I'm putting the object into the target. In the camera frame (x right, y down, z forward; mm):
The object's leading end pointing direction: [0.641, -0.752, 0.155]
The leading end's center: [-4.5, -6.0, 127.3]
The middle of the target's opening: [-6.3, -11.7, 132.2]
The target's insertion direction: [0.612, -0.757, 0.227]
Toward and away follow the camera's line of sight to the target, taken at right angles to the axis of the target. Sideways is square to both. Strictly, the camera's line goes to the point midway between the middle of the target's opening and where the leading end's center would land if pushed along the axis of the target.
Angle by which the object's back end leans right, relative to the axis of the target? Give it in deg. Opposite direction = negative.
-1

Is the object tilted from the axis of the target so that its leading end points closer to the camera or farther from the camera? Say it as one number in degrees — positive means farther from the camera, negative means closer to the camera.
-4

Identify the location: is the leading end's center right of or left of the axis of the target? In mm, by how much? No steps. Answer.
5 mm right

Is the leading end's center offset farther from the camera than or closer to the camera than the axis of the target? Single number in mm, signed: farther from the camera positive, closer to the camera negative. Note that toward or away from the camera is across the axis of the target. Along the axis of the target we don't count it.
-4
